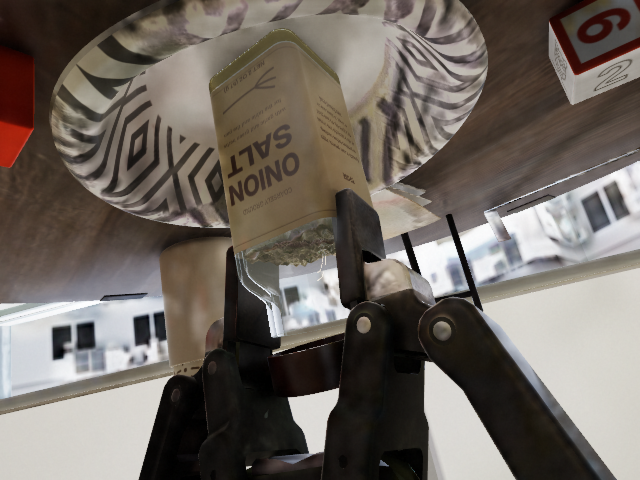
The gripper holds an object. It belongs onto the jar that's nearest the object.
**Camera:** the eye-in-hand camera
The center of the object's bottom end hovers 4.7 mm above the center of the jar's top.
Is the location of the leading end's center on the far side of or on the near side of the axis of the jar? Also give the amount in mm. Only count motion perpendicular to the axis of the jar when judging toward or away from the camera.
Can't tell exactly from this view: somewhere between 19.0 mm to the near side and 7.0 mm to the far side. A closer look or another angle would help.
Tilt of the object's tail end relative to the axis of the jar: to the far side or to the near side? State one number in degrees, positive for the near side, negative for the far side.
-4
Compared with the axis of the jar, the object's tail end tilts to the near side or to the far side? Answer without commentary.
Far side
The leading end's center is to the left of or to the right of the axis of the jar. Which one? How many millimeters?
Left, 0.2 mm
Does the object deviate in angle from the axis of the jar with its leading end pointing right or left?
Left
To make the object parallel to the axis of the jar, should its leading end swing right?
Yes
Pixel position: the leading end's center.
(330, 339)
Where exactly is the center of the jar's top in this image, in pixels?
(327, 325)
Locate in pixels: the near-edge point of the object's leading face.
(331, 343)
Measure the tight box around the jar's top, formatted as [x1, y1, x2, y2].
[271, 312, 383, 337]
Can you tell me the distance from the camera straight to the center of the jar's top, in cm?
13.2 cm
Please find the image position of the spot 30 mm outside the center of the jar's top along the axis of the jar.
(347, 419)
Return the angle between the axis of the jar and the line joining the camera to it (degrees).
87°
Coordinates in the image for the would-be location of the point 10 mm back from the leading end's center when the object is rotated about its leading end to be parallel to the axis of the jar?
(336, 369)
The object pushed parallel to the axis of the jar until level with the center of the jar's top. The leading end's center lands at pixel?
(327, 325)
